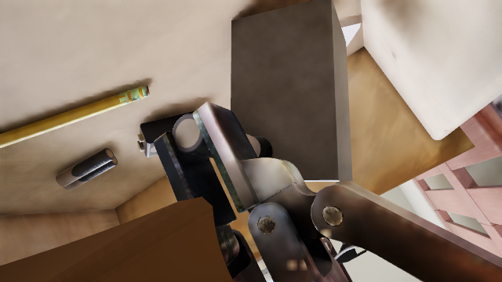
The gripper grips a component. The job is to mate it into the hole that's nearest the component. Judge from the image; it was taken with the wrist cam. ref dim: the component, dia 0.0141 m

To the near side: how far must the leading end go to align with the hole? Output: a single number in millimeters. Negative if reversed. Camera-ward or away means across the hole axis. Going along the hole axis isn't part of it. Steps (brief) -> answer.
Leading end at (248, 150), hole at (257, 152)
Gap along the axis ≈ 2.5 mm
Pushed straight in, it lands at (250, 150)
Its miss has a component of 6.5 px to the far side
Scale that way ≈ 1.82 px/mm
Offset = 6.5 / 1.82 = 3.6 mm
So: 3.6

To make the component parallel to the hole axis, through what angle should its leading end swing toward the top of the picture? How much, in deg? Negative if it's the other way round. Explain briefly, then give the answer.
Leading end at (248, 150)
50 mm back along its center line: (188, 133)
If it were straight, that would be at (188, 135)
The difference has a component of 2.5 px toward the top of the picture
At about 2.86 px/mm, that's 2.5 / 2.86 = 0.9 mm
Its rear end leans asin(0.9 / 50) = 1° that way, so its leading end points toward the bottom of the picture
So: 1

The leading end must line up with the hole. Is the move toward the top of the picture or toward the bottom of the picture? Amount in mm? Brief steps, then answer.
Leading end at (248, 150), hole at (257, 152)
Gap along the axis ≈ 2.5 mm
Pushed straight in, it lands at (250, 150)
Its miss has a component of 0.3 px toward the top of the picture
Scale that way ≈ 2.0 px/mm
Offset = 0.3 / 2.0 = 0.2 mm
So: Down, 0.2 mm
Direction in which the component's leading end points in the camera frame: [0.42, 0.14, 0.90]
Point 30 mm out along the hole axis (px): (228, 145)
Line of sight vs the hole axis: 24°
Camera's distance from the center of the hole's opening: 15.3 cm
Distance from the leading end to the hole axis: 3.6 mm
